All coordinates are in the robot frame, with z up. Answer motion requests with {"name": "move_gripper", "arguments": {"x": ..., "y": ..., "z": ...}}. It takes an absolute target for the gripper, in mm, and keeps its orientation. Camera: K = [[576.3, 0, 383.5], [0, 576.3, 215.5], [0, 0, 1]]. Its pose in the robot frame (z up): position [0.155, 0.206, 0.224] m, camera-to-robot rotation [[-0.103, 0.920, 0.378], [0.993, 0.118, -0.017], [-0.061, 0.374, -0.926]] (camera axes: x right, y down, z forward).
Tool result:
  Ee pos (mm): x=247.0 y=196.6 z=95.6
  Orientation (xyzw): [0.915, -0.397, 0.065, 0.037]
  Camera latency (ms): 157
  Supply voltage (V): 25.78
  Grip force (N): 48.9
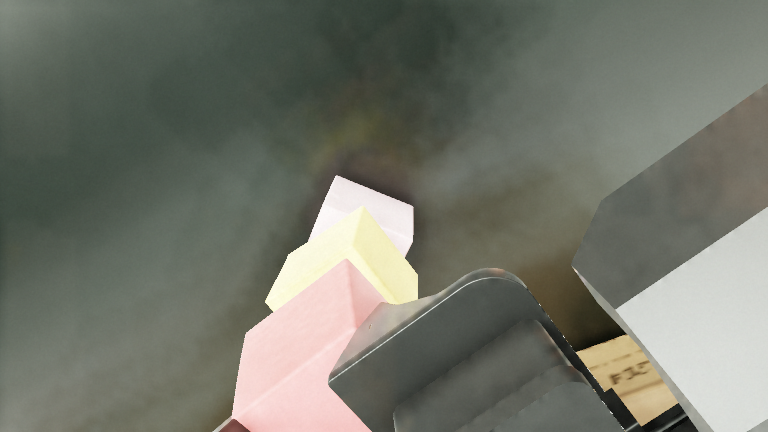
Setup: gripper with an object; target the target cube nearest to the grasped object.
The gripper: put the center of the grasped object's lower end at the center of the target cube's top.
{"name": "move_gripper", "arguments": {"x": 252.2, "y": 195.3, "z": 76.4}}

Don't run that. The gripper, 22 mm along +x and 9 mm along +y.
{"name": "move_gripper", "arguments": {"x": 269.0, "y": 205.6, "z": 95.6}}
